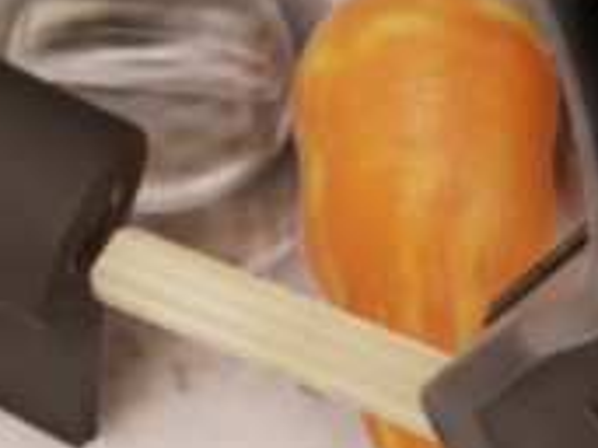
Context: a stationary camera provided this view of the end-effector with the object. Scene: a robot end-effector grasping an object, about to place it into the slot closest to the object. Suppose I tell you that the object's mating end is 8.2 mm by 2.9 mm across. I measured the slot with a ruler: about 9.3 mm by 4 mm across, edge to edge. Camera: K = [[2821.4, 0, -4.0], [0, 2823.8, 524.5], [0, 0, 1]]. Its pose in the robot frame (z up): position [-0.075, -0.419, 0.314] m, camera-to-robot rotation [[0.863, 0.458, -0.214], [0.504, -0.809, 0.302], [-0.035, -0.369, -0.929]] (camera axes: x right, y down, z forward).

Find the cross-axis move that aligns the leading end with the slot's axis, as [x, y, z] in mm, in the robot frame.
[0.0, 2.2, 0.1]
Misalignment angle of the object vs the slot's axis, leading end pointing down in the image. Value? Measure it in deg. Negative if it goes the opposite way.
4
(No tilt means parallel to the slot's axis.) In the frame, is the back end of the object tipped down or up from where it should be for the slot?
up
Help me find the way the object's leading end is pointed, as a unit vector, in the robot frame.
[-0.98, 0.00, -0.17]
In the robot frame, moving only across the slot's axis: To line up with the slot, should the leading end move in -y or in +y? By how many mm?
+y, 2.2 mm
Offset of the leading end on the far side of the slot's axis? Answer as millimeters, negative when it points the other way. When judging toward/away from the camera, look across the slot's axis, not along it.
-0.8
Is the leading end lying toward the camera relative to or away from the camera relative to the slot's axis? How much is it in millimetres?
Toward, 0.8 mm
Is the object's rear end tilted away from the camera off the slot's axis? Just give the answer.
No
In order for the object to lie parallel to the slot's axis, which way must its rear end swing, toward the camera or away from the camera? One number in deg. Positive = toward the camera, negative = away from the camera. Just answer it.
-9
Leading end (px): (105, 257)
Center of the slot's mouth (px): (95, 230)
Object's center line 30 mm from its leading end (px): (365, 364)
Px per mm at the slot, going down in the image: 9.7
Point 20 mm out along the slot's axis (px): (266, 315)
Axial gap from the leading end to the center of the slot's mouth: 2.5 mm
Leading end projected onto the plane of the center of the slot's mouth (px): (84, 247)
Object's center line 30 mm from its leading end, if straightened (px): (364, 387)
